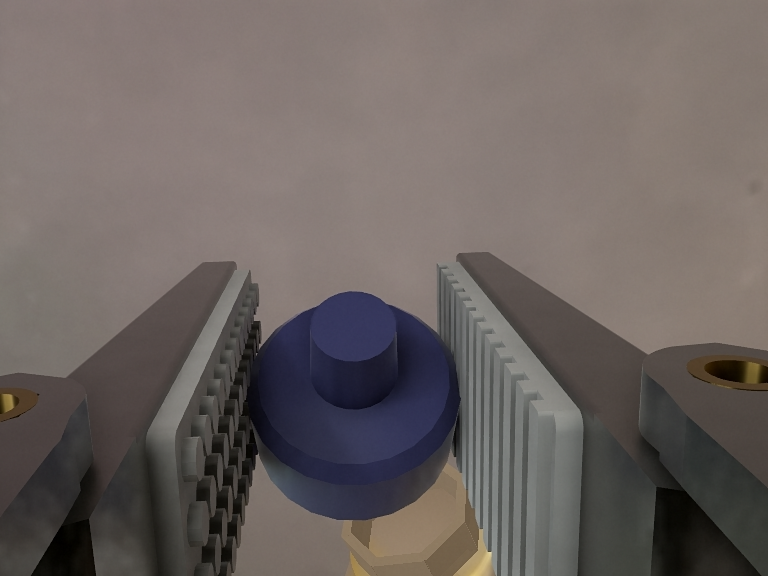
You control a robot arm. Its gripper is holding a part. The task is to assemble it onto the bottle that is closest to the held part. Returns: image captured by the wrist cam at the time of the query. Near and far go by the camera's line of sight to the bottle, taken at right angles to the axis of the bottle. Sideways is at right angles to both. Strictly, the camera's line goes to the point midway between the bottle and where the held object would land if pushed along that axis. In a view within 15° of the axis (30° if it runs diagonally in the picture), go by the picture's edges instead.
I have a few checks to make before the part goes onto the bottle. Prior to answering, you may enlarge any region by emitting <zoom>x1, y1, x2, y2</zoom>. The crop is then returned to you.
<zoom>150, 146, 580, 576</zoom>
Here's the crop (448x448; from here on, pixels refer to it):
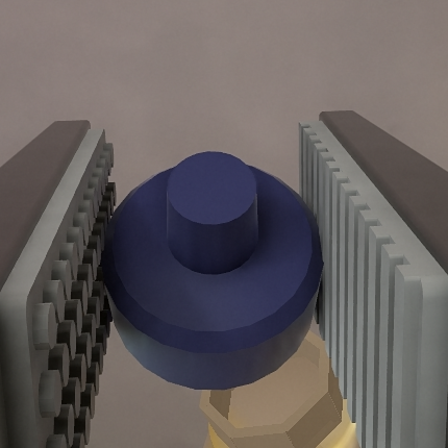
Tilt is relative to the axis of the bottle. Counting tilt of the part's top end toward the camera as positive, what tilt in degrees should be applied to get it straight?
-23°
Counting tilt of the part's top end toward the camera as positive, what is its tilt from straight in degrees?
23°
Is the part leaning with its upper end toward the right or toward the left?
Its upper end is leaning toward the right.
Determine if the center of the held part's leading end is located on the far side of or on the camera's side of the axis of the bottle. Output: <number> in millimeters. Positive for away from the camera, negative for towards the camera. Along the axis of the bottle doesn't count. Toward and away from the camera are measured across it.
-2
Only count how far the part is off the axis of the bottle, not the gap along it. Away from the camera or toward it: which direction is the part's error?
Toward the camera.
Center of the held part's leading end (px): (213, 290)
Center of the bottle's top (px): (265, 375)
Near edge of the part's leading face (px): (251, 383)
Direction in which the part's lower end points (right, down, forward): [-0.02, 0.62, 0.79]
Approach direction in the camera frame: [0.34, 0.76, 0.55]
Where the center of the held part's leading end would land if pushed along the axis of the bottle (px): (267, 390)
